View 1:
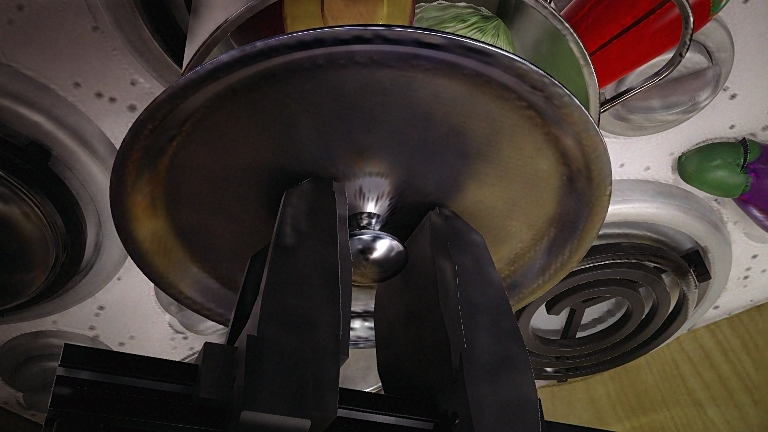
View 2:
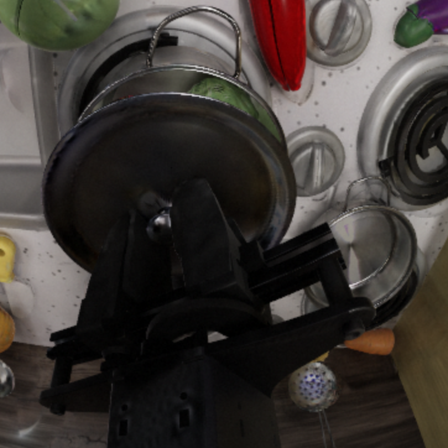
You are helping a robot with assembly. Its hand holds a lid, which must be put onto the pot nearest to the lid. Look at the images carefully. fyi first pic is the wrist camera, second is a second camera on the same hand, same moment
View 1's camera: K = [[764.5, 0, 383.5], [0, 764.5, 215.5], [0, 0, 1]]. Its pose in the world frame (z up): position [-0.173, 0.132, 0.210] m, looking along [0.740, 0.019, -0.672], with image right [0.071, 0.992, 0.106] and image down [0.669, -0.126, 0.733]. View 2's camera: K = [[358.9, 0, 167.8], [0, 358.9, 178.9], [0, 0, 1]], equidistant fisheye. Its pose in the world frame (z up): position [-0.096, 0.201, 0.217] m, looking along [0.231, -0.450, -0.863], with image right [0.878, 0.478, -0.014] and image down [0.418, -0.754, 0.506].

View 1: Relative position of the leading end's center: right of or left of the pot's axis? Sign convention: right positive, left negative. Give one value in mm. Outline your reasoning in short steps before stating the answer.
Leading end at (363, 206), pot at (387, 158)
Gap along the axis ≈ 13.9 mm
Pushed straight on, it lands at (358, 159)
Its miss has a component of 29.1 px left
Scale that way ≈ 4.62 px/mm
Offset = 29.1 / 4.62 = 6.3 mm
Answer: -6.3

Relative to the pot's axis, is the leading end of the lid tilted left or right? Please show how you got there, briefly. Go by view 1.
Leading end at (363, 206)
10 mm back along its center line: (365, 245)
If it were straight, that would be at (368, 243)
The difference has a component of 3.1 px left
At about 5.13 px/mm, that's 3.1 / 5.13 = 0.6 mm
Its tail end leans asin(0.6 / 10) = 3° that way, so its leading end points right
Answer: Right

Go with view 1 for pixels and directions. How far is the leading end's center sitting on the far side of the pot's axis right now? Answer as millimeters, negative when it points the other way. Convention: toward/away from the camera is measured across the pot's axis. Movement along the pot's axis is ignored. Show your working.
View 1: leading end at (363, 206), pot at (387, 158)
View 2: leading end at (169, 207), pot at (178, 177)
Let g be the gap along the axis, d the offset away from view 1's camera, and s the offset to the right in view 1
s ≈ -6.3 mm
In view 1 it looks 8.9 mm out along the axis: 0.69 g + 0.72 d + 0.02 s = 8.9
In view 2 it looks -3.8 mm across the axis (right is positive): 0.87 d + 0.49 s = -3.8
Solving: g = 13.9 mm, d = -0.8 mm
Answer: -0.8
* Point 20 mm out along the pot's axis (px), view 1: (398, 226)
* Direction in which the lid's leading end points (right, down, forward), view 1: [-0.05, -0.77, 0.63]
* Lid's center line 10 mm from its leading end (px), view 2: (169, 224)
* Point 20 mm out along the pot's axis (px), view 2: (178, 204)
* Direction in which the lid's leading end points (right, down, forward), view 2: [0.00, -0.57, 0.82]
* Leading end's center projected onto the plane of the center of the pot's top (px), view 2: (169, 188)

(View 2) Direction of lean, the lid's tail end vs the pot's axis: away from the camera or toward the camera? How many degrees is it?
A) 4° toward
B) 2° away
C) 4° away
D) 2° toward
C

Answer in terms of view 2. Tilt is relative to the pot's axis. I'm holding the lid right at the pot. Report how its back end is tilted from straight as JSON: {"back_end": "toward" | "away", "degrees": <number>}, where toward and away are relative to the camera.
{"back_end": "away", "degrees": 4}
